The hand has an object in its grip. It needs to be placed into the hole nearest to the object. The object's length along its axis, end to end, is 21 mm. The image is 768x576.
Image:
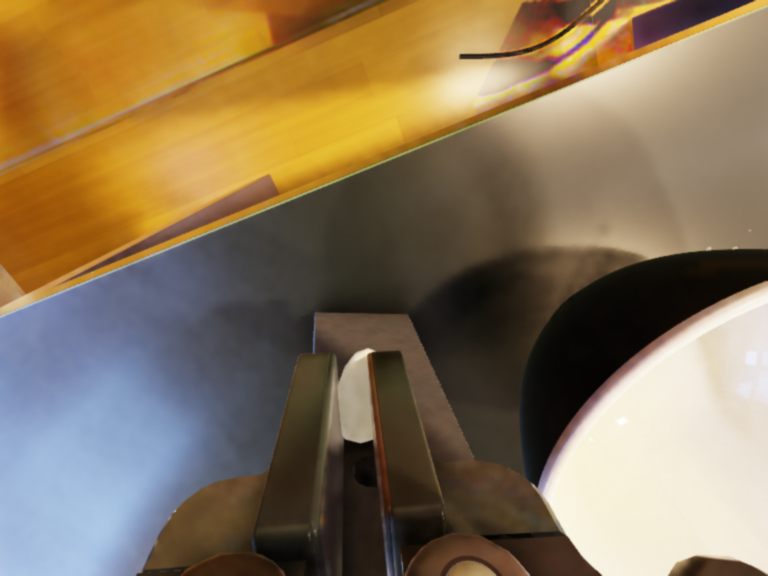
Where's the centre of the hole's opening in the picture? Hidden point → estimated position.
[395, 469]
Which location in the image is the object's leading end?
[360, 442]
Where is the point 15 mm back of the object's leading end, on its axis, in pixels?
[366, 376]
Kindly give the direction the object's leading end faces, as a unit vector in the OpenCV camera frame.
[-0.09, 0.96, 0.27]
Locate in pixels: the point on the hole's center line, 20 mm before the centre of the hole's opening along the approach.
[407, 387]
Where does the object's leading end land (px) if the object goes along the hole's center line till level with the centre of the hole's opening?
[359, 452]
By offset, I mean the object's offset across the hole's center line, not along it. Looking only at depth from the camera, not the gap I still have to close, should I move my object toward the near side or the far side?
Toward the near side.
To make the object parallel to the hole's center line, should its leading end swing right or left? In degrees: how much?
1 degree left
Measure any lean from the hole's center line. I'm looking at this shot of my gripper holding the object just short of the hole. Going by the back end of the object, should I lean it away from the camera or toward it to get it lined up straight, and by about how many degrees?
Toward the camera, 7°
